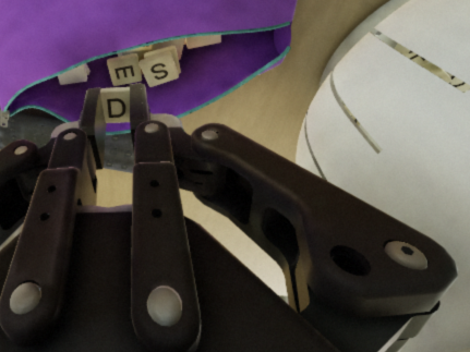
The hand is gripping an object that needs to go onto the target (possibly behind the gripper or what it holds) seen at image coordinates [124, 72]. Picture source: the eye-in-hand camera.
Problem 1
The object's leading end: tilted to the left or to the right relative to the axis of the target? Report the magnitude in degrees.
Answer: 1.2° right

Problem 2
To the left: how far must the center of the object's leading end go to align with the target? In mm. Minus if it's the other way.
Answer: -4.7

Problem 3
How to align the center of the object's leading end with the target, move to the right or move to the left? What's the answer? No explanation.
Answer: right

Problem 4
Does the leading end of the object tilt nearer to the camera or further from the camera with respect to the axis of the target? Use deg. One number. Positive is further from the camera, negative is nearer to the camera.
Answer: +10.2

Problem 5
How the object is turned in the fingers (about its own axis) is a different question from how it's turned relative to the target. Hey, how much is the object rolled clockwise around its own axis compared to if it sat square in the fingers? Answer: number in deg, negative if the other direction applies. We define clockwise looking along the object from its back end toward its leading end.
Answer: +3.5

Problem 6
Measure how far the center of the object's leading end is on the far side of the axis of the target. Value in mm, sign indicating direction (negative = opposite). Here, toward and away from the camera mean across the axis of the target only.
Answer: -2.9

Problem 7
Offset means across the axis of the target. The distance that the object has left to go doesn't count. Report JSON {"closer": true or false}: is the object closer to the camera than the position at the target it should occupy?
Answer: {"closer": true}

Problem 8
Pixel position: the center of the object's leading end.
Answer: (117, 103)

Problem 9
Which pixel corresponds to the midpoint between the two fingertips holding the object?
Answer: (117, 102)

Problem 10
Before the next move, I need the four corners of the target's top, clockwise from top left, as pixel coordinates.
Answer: (106, 62), (137, 56), (142, 81), (113, 87)

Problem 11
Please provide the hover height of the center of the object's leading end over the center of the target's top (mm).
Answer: 34.0

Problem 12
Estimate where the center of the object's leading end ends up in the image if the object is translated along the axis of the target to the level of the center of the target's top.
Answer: (117, 68)

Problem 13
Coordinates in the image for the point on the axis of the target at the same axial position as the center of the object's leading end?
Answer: (126, 107)

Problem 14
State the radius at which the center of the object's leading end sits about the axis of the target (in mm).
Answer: 5.5
